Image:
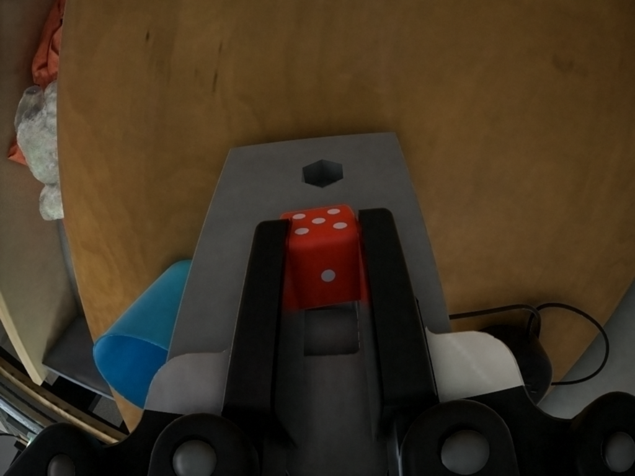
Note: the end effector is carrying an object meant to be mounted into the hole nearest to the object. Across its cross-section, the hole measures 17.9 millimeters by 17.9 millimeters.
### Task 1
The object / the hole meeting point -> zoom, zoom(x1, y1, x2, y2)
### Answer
zoom(210, 210, 410, 410)
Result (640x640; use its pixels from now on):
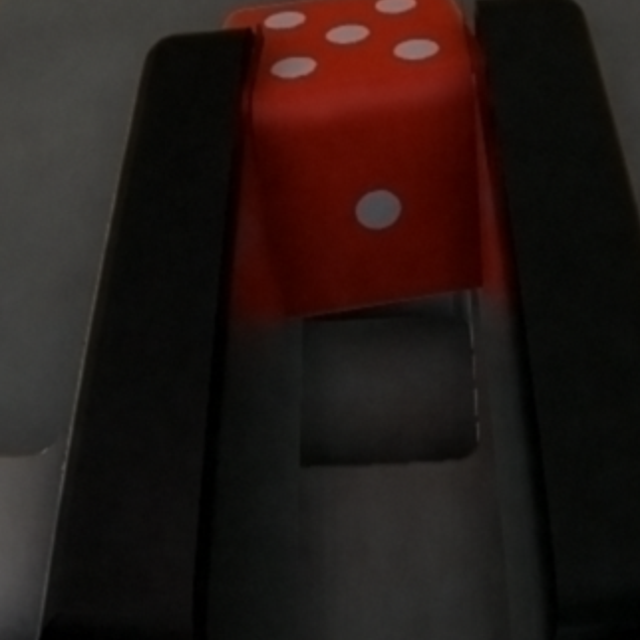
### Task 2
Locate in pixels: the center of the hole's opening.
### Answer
(360, 360)
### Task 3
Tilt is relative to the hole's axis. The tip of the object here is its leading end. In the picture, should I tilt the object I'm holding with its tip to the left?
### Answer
No
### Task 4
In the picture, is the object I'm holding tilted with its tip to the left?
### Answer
Yes
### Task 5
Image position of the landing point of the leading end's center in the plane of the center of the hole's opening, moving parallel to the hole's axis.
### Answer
(391, 356)
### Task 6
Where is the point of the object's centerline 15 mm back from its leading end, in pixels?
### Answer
(348, 38)
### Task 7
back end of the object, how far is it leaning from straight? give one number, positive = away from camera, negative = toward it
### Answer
+21°
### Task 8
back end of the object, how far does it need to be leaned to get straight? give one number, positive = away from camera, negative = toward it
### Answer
-21°
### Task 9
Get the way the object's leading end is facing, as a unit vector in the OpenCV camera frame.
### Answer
[0.10, 0.89, 0.45]
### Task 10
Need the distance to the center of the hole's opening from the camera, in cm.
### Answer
8.5 cm
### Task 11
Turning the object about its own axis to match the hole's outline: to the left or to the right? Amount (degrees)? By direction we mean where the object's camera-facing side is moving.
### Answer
Left, 10°
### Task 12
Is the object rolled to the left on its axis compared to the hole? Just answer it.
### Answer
No
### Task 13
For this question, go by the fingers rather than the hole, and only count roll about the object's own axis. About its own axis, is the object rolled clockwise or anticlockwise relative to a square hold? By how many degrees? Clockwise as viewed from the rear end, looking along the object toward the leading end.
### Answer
Anticlockwise, 8°
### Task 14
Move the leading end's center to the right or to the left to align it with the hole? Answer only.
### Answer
Left
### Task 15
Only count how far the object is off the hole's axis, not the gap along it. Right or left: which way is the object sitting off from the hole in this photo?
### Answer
right
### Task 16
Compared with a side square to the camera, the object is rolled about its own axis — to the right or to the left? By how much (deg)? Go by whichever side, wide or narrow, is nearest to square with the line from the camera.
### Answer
Right, 5°
